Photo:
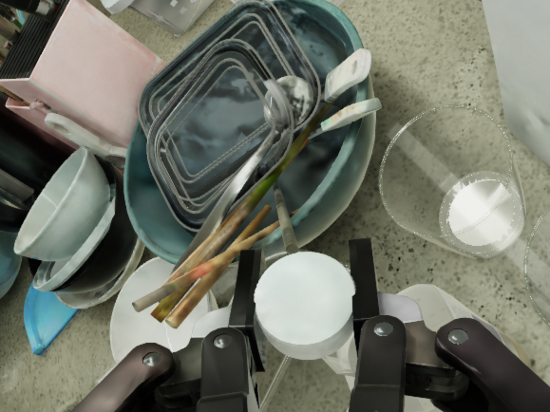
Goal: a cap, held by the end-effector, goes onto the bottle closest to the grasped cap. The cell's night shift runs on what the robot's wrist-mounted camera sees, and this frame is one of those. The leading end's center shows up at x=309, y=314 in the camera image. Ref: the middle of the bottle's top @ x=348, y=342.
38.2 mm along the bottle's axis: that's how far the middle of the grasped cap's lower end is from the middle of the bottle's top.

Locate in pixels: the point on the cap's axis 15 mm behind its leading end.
x=304, y=298
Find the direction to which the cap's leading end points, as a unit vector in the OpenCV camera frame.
[0.19, 0.68, 0.70]
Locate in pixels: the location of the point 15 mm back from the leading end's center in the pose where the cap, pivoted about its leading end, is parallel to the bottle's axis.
x=282, y=305
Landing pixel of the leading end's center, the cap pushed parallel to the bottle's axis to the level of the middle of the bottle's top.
x=363, y=332
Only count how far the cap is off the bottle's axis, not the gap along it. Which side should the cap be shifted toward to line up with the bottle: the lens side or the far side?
the far side
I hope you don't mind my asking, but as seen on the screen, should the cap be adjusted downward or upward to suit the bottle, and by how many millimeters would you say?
Downward, 5.4 mm
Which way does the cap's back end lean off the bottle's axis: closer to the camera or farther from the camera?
closer
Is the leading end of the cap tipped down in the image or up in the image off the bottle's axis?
down
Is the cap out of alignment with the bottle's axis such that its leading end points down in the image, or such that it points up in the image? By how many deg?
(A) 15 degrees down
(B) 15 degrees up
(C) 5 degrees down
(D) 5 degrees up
A
